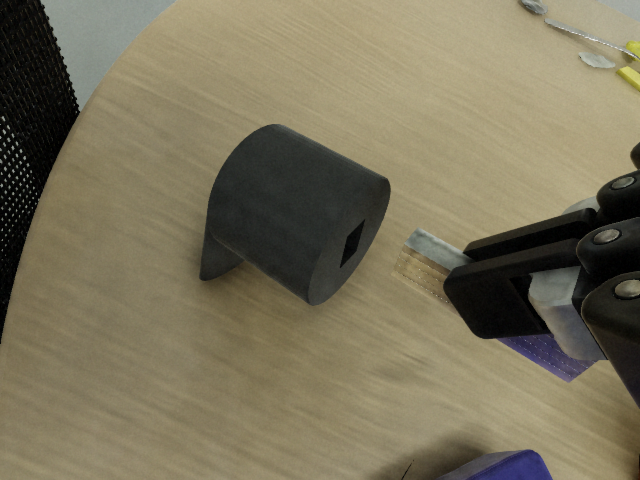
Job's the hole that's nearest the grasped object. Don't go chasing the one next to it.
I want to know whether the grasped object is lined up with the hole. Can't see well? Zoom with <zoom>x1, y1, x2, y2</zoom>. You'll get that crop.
<zoom>300, 150, 470, 320</zoom>
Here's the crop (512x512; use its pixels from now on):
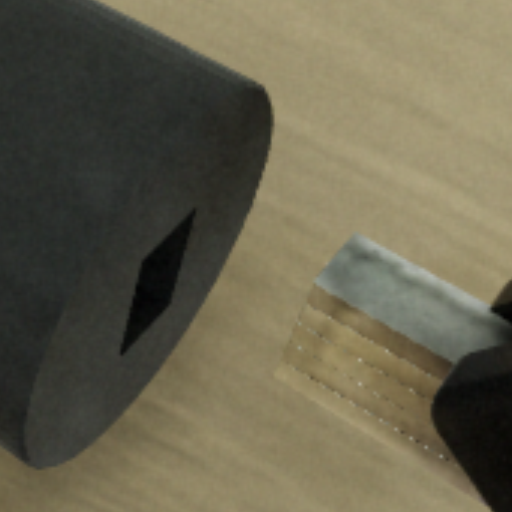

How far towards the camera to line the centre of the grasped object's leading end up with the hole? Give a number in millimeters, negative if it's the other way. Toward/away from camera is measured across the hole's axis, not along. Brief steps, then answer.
Leading end at x=311, y=304, hole at x=157, y=284
Gap along the axis ≈ 17.5 mm
Pushed straight in, it lands at x=177, y=226
Its miss has a component of 11.7 px nearer to the camera
Scale that way ≈ 2.35 px/mm
Offset = 11.7 / 2.35 = 5.0 mm
=> -5.0

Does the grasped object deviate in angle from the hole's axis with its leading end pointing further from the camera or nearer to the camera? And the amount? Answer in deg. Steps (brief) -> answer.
If it were straight, the grasped object would be seen about 81° from end-on
It's seen about 81° from end-on
Its tail end leans 81 - 81 = 0°
=> 0°

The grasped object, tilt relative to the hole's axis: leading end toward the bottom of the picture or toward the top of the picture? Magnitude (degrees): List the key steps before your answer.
Leading end at x=311, y=304
10 mm back along its center line: x=393, y=351
If it were straight, that would be at x=393, y=351
The difference has a component of 0.1 px toward the bottom of the picture
At about 9.46 px/mm, that's 0.1 / 9.46 = 0.0 mm
Its tail end leans asin(0.0 / 10) = 0° that way
=> 0°
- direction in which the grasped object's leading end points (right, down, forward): [-0.80, -0.49, 0.34]
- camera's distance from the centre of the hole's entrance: 14.3 cm
